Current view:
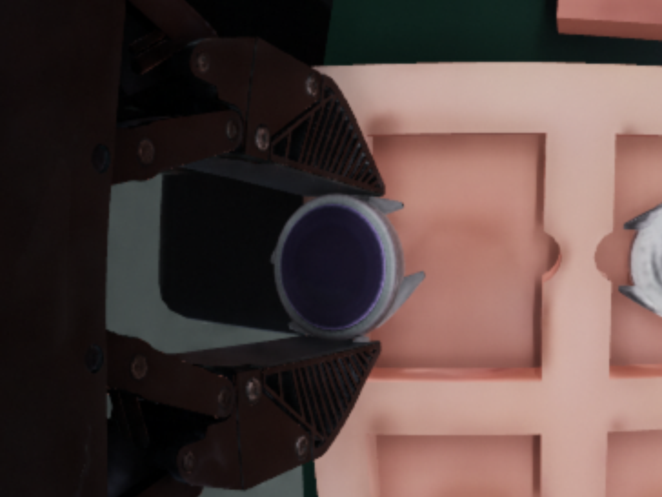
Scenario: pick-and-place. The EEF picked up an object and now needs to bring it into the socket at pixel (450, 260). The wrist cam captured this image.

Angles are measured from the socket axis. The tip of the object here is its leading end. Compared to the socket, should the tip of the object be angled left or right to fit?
Left.

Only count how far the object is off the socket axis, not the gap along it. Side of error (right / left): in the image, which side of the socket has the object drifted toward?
Left

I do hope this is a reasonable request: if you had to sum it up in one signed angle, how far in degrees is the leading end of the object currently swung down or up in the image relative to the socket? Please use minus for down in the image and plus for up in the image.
-10°
